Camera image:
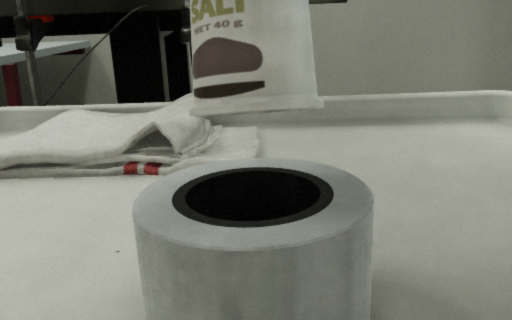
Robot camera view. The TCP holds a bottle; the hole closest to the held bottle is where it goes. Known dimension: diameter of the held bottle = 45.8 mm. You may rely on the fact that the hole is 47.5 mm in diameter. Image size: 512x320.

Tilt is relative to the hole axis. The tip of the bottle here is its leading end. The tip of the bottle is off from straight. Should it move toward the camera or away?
away
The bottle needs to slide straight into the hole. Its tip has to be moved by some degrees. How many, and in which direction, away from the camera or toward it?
13.1 degrees, away from the camera.
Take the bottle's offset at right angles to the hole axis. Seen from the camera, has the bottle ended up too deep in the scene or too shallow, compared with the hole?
Too deep
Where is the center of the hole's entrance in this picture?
(252,192)
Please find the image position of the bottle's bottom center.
(256,112)
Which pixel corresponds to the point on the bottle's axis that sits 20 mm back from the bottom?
(252,53)
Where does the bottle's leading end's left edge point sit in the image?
(189,117)
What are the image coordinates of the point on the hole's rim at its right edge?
(319,190)
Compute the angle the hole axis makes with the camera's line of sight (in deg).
68.5
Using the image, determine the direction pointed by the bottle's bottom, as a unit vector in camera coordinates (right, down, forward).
[0.07, 0.99, 0.08]
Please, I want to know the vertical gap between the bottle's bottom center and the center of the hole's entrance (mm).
28
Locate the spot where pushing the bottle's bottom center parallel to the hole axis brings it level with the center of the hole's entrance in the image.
(259,190)
